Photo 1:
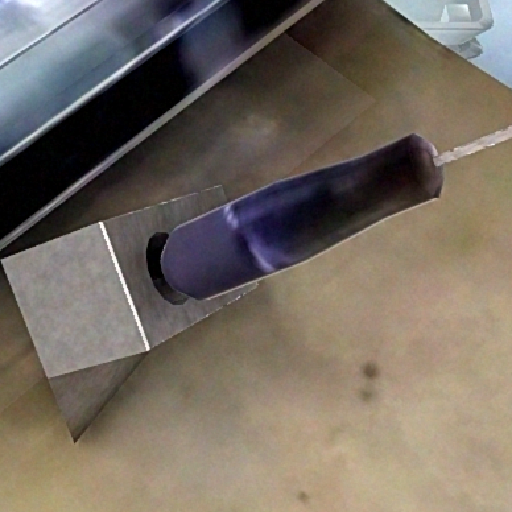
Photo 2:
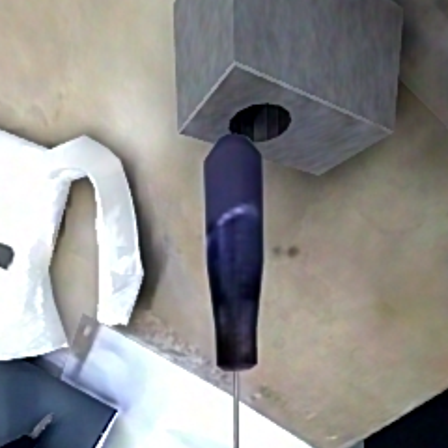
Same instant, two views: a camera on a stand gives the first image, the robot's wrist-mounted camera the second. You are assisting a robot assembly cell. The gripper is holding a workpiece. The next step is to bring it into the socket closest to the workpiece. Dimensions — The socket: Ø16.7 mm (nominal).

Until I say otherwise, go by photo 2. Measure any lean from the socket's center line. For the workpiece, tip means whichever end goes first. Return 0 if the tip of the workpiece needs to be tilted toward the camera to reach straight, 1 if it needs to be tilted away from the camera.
0

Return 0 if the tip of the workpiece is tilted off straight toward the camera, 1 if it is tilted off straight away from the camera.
1

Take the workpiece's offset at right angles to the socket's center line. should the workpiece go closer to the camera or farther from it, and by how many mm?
farther from the camera, 4.8 mm

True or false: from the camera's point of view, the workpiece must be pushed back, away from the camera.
True

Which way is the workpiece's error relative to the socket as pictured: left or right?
Left

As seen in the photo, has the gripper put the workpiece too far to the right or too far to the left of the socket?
It has put it too far to the left.

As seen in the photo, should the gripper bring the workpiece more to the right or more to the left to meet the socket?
It should bring it more to the right.
